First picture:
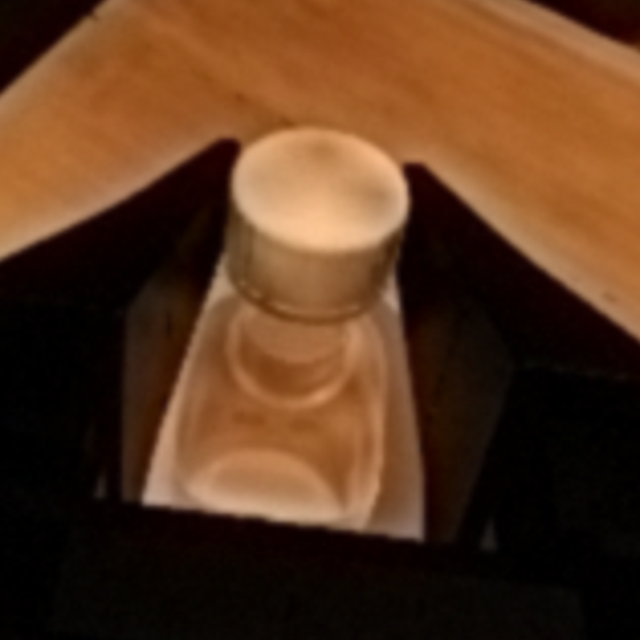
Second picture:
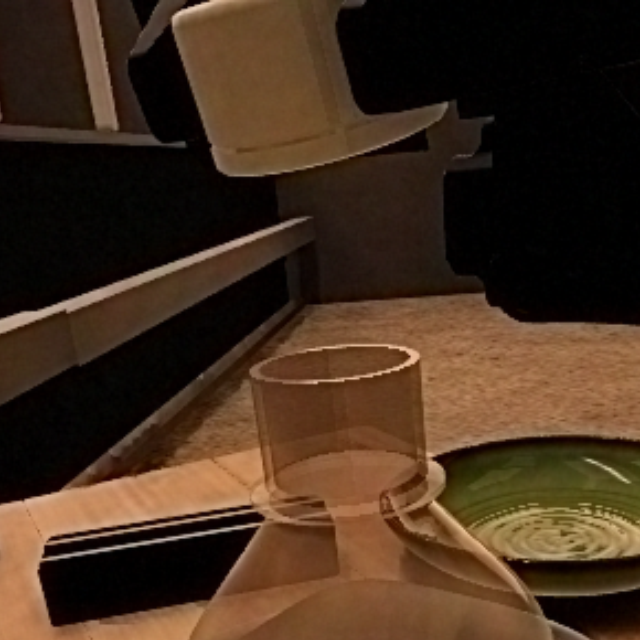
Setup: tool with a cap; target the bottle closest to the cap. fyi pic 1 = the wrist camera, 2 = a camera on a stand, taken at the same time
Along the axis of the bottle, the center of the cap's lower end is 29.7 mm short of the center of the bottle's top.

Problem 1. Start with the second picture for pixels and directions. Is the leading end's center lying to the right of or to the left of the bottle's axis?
right
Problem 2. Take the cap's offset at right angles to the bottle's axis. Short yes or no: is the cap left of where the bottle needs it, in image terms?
No
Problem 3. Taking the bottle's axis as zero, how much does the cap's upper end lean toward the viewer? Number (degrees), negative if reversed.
11
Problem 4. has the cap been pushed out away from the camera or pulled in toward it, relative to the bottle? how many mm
pushed out away from the camera, 4 mm
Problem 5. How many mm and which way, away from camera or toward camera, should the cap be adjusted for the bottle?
4 mm toward the camera.
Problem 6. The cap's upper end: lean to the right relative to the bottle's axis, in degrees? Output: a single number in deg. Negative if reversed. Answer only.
-9
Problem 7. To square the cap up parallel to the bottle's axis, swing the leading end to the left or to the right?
left
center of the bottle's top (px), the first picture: (297, 307)
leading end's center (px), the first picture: (308, 258)
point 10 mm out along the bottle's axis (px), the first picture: (301, 285)
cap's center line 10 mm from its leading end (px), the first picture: (314, 220)
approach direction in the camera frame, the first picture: [-0.07, 0.62, 0.78]
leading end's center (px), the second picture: (332, 138)
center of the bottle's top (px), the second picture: (334, 361)
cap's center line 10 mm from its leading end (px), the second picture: (311, 58)
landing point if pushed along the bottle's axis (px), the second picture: (353, 355)
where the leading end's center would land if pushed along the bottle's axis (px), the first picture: (296, 327)
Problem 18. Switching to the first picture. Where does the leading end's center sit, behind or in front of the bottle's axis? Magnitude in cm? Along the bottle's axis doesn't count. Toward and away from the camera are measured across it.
in front, 0.5 cm
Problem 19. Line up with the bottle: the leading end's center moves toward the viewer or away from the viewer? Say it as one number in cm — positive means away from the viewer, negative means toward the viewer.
0.5
